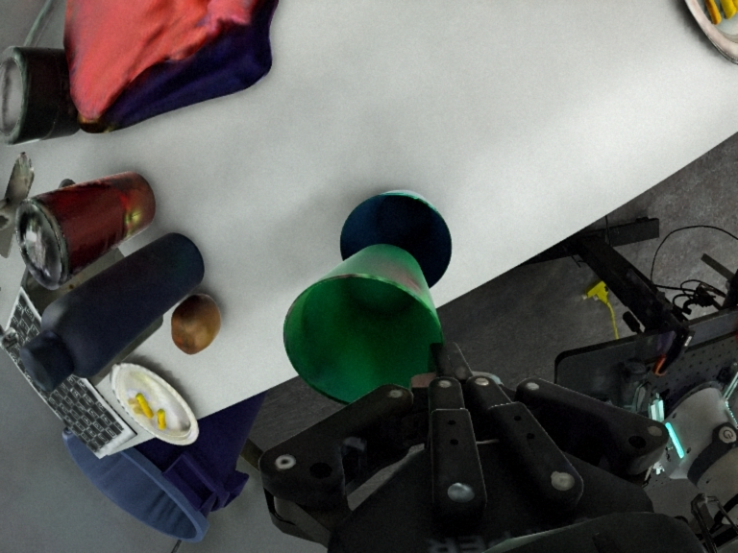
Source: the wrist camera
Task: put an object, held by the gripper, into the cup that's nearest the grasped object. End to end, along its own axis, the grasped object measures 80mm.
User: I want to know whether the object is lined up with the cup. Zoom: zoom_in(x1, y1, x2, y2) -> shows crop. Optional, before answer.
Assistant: zoom_in(290, 170, 560, 440)
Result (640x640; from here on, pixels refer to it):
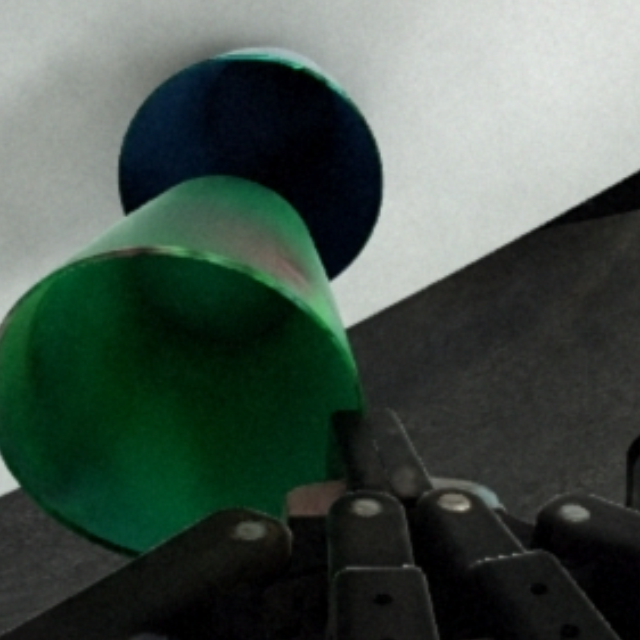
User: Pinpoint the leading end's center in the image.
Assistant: [222, 262]
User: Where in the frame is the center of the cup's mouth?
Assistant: [249, 186]
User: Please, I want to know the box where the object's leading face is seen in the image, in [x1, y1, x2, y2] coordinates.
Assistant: [131, 174, 315, 343]
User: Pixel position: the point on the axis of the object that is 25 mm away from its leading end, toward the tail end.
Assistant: [210, 303]
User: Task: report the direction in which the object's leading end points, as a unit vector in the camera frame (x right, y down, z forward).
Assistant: [0.16, -0.41, 0.90]
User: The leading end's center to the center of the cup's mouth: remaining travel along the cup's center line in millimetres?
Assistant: 20.3 mm
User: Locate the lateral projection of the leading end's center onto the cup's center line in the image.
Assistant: [242, 212]
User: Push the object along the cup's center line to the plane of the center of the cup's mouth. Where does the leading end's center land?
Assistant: [230, 233]
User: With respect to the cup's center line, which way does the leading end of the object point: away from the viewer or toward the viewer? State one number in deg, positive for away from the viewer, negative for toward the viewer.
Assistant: +1
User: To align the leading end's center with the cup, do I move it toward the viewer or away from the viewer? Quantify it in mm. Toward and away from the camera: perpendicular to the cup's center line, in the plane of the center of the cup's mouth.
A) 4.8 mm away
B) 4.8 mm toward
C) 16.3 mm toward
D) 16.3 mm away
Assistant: C
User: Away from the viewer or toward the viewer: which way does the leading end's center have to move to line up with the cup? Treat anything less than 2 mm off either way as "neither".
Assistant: Toward
